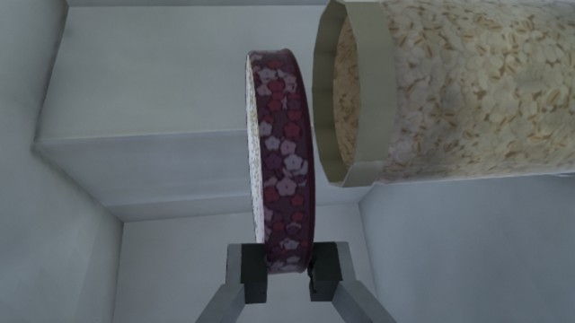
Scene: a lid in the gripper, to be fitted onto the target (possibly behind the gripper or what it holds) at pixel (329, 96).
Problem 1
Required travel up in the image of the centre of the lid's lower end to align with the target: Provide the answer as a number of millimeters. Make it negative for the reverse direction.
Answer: 30.9
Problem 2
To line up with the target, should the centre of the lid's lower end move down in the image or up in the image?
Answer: Up
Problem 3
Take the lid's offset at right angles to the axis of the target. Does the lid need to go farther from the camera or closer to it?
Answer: Farther from the camera, by 11.8 mm.
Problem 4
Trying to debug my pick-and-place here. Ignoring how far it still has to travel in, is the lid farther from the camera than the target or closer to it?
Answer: Closer
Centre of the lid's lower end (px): (291, 160)
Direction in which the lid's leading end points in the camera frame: [0.99, -0.07, 0.15]
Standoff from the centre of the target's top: 23.0 mm
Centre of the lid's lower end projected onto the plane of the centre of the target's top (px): (337, 158)
